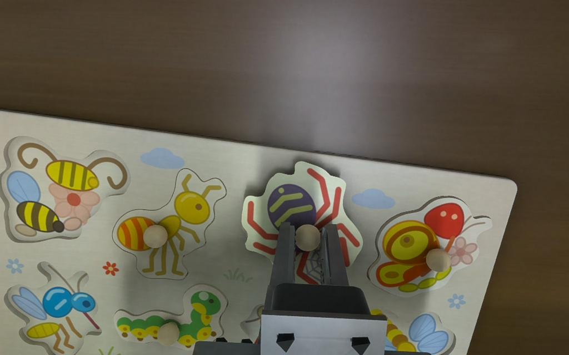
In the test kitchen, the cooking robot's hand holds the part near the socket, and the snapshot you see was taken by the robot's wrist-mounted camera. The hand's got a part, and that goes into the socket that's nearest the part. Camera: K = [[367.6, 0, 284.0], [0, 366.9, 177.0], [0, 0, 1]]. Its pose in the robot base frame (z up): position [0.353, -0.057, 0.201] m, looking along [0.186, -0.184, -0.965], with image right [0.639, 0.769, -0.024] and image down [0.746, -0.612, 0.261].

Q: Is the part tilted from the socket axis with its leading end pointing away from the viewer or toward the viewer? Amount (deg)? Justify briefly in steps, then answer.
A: If it were straight, the part would be seen about 23° from end-on
It's seen about 7° from end-on
Its rear end leans 23 - 7 = 16° toward the viewer, so its leading end points away from the viewer
So: 16° away
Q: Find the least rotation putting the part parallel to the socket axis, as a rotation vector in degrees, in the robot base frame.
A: [10, 12, 0]
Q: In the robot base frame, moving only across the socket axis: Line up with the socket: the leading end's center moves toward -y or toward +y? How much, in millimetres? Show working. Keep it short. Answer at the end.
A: Move to the right ≈ -3.5 mm, along [0.60, 0.80, 0.00]
Move away from the viewer ≈ 10.3 mm, along [0.80, -0.60, 0.00]
y: -3.5 × 0.8 + 10.3 × -0.6 = -9.0 mm
So: 9.0 mm -y
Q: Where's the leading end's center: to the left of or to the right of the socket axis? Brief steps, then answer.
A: Leading end at [303, 226], socket at [296, 230]
Gap along the axis ≈ 19.9 mm
Pushed straight in, it lands at [302, 212]
Its miss has a component of 6.3 px to the right
Scale that way ≈ 1.78 px/mm
Offset = 6.3 / 1.78 = 3.5 mm
So: right
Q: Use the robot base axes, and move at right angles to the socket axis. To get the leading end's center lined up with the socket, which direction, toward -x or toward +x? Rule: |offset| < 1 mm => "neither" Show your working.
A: Move to the right ≈ -3.5 mm, along [0.60, 0.80, 0.00]
Move away from the viewer ≈ 10.3 mm, along [0.80, -0.60, 0.00]
x: -3.5 × 0.6 + 10.3 × 0.8 = 6.1 mm
So: +x
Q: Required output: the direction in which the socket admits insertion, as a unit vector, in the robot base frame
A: [0.00, 0.00, -1.00]
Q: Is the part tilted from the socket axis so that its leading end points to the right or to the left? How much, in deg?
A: 1° left
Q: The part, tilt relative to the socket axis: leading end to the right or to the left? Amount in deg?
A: 1° left
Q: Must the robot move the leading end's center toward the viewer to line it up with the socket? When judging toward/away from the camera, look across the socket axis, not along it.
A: no
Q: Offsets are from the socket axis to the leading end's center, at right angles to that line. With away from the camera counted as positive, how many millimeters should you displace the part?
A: 10.3 mm
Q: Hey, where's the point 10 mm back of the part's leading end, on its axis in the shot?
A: [304, 229]
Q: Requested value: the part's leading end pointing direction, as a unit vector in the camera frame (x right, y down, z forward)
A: [0.01, 0.01, 1.00]
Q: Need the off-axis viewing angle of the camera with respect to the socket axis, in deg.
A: 23
